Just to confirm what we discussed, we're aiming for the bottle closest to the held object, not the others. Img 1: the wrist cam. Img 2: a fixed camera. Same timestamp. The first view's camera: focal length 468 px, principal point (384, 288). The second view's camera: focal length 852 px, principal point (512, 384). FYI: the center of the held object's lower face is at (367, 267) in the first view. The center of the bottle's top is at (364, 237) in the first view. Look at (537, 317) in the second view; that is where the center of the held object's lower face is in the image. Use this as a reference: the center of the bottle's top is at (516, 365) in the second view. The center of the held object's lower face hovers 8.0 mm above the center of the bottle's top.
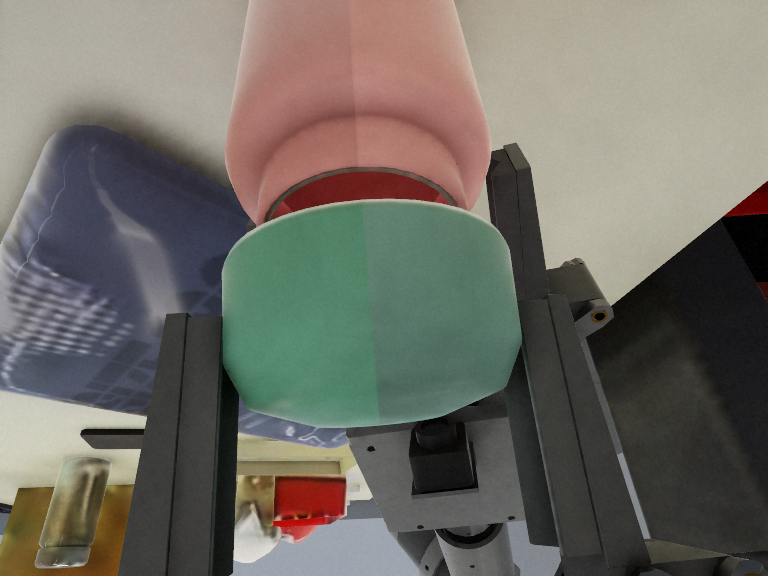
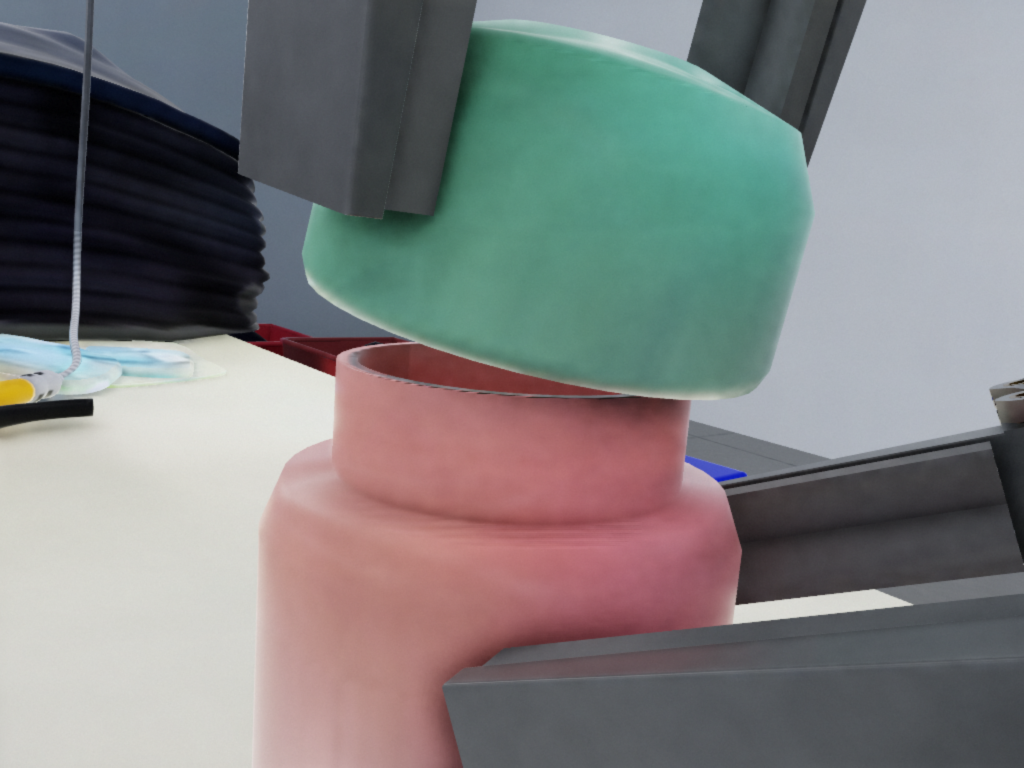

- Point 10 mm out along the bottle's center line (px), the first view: (365, 267)
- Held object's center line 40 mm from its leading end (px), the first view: (379, 420)
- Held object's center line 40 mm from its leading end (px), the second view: (605, 50)
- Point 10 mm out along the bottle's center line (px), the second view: (521, 302)
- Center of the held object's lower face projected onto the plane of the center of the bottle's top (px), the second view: (533, 368)
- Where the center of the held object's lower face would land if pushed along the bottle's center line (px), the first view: (366, 243)
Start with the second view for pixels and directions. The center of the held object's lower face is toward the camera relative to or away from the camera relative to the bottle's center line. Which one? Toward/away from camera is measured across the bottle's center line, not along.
Toward
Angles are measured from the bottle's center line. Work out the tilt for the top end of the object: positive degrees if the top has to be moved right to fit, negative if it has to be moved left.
-10°
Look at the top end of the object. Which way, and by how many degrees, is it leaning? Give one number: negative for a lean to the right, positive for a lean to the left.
-10°
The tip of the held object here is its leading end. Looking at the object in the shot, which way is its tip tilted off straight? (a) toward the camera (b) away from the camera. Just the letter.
b
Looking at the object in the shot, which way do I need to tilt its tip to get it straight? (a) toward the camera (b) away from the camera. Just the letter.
a
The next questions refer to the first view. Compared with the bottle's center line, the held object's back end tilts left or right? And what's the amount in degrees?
Right, 1°
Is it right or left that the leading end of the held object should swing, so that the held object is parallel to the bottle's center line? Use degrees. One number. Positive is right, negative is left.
1
